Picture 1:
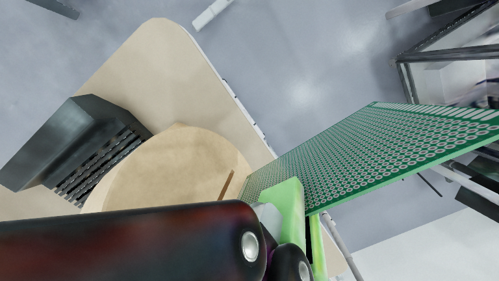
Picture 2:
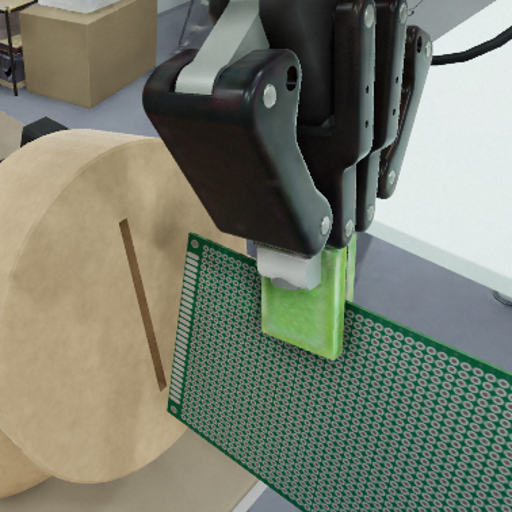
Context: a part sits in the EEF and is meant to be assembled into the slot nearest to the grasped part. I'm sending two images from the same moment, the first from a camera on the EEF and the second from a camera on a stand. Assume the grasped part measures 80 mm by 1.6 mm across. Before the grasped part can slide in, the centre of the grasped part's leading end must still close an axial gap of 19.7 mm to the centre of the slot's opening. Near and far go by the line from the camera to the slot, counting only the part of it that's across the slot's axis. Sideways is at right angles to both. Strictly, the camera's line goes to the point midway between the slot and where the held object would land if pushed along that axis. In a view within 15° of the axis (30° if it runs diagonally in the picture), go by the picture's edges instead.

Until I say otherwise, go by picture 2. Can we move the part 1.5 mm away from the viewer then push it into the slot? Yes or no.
No. Tilt the part's tail end 5° toward the top of the picture and 11° toward the viewer, pivoting on its leading end. Turn it 13° anticlockwise, as seen from its tail end. Then make that move, and push it straight in.
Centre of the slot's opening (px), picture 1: (216, 205)
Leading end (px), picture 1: (235, 203)
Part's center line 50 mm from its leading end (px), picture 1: (294, 172)
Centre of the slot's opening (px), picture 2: (144, 308)
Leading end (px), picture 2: (178, 325)
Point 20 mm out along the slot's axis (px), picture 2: (181, 326)
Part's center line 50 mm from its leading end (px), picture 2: (308, 403)
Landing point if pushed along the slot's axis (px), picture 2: (141, 308)
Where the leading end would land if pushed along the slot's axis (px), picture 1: (217, 207)

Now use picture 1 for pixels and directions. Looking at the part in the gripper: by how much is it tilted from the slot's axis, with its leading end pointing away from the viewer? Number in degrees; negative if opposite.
-5

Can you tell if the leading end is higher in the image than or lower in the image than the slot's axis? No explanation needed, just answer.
Lower
